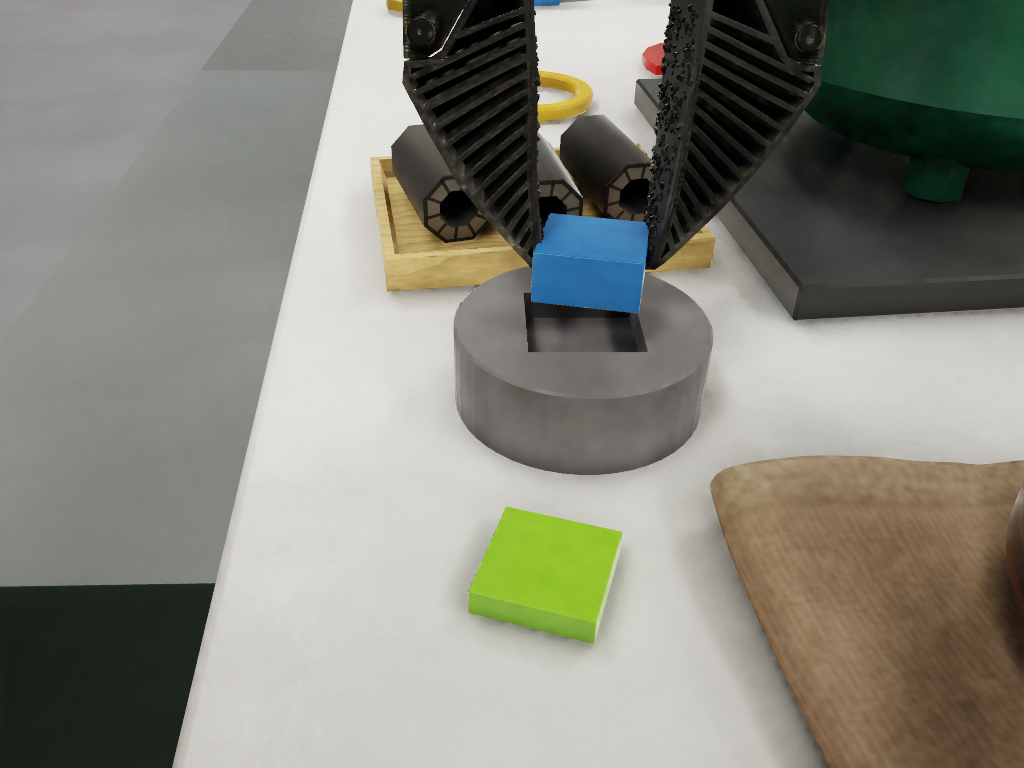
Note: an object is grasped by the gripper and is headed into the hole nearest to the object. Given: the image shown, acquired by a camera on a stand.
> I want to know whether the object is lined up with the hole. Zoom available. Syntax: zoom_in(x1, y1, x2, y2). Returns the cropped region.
zoom_in(510, 220, 730, 440)
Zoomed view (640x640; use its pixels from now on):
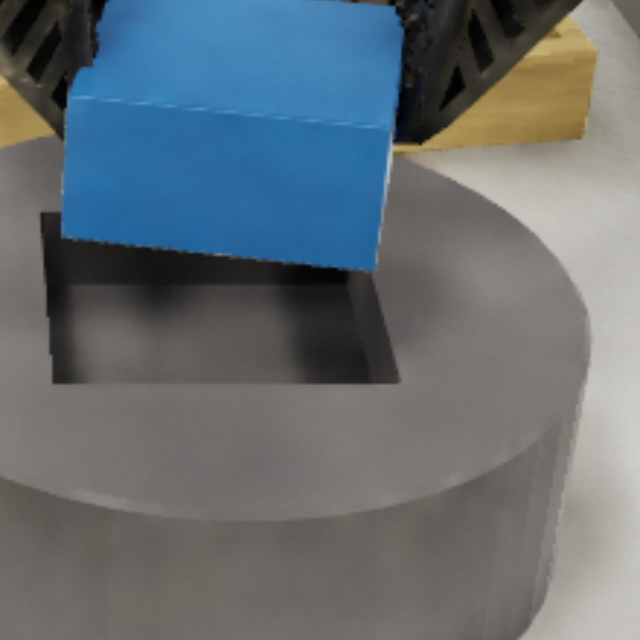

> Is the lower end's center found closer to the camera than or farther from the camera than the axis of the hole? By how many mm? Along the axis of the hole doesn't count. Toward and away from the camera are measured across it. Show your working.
Lower end at [233, 189], hole at [211, 293]
Gap along the axis ≈ 9.1 mm
Pushed straight in, it lands at [226, 287]
Its miss has a component of 7.1 px farther from the camera
Scale that way ≈ 6.33 px/mm
Offset = 7.1 / 6.33 = 1.1 mm
Answer: 1.1 mm farther

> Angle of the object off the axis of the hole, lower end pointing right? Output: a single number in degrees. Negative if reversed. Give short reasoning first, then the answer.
Lower end at [233, 189]
10 mm back along its center line: [243, 72]
If it were straight, that would be at [242, 75]
The difference has a component of 0.9 px right
At about 12.95 px/mm, that's 0.9 / 12.95 = 0.1 mm
Its upper end leans asin(0.1 / 10) = 1° that way, so its lower end points left
Answer: -1

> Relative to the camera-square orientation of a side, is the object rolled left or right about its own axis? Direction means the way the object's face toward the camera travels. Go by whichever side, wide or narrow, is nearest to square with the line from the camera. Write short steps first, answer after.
Across its lower end, its midline runs from [84, 173] to [385, 205]
Square to the camera, that would run from [83, 178] to [385, 200]
So it's rolled about 4° left
Answer: left

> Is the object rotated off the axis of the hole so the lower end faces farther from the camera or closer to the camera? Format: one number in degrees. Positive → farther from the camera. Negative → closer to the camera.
-3

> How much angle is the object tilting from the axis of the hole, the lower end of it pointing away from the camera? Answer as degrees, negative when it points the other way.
-3

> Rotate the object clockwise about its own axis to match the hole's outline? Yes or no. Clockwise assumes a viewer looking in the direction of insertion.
no

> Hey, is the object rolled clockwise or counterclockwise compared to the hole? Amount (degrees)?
12° clockwise
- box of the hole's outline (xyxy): [39, 211, 401, 384]
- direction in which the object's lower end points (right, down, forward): [-0.03, 0.85, 0.53]
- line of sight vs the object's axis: 65°
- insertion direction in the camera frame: [-0.02, 0.82, 0.58]
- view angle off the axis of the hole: 59°
